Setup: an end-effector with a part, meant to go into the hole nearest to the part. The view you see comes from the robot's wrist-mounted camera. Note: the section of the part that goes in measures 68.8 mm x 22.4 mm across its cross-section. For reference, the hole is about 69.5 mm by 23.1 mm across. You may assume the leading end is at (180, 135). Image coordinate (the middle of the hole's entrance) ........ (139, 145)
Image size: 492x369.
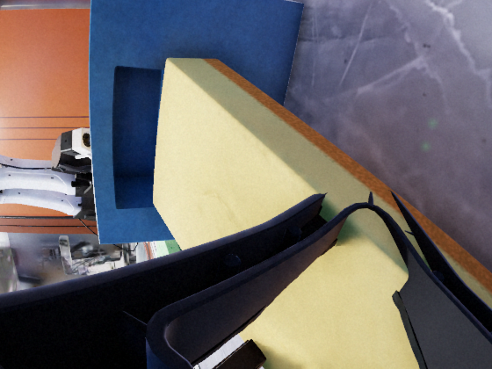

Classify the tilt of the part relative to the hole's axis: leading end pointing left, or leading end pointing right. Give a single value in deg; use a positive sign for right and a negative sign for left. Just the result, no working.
-13

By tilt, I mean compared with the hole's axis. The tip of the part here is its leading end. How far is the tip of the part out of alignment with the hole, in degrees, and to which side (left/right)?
13 degrees, left

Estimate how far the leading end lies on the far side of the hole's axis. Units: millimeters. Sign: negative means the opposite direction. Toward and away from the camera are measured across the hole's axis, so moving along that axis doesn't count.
-3.1

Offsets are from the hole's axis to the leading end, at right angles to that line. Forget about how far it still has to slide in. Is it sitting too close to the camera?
Yes

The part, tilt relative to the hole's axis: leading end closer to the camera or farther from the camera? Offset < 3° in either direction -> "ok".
Closer

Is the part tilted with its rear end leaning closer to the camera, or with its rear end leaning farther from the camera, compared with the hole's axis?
Farther

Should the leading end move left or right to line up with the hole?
Left

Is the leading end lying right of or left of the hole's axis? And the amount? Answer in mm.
17.6 mm right
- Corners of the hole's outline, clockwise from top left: (113, 66), (172, 67), (162, 206), (114, 209)
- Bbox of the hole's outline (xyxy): [113, 66, 172, 209]
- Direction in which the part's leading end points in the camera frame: [-0.51, -0.48, 0.71]
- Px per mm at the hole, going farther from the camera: 2.0
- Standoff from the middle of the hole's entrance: 6.8 mm
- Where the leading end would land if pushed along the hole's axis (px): (177, 128)
